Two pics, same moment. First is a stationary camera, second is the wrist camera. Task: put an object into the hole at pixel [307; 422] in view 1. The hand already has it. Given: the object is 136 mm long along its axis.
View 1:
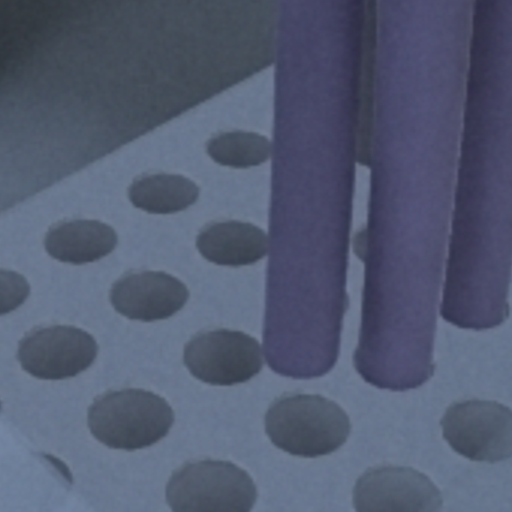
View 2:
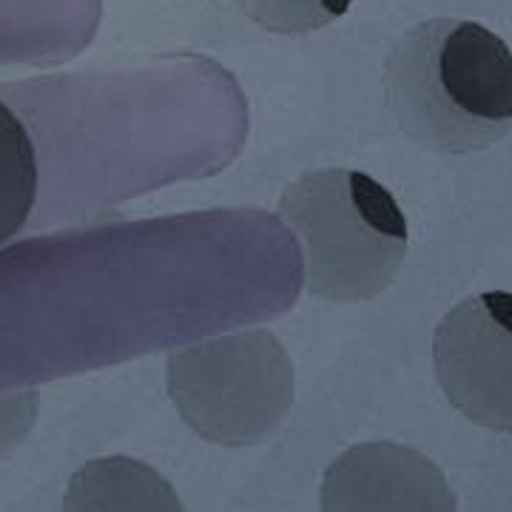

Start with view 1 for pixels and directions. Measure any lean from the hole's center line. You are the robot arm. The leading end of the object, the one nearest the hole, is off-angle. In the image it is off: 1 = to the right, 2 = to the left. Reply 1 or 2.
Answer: 2

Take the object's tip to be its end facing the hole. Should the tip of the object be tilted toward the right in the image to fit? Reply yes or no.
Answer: yes

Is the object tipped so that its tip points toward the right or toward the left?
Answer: Its tip points toward the left.

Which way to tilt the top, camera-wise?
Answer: Toward the camera.

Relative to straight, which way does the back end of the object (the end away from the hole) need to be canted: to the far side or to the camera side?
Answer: Camera side

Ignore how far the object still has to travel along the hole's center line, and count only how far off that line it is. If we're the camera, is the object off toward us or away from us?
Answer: away from us

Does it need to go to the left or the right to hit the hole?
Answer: right
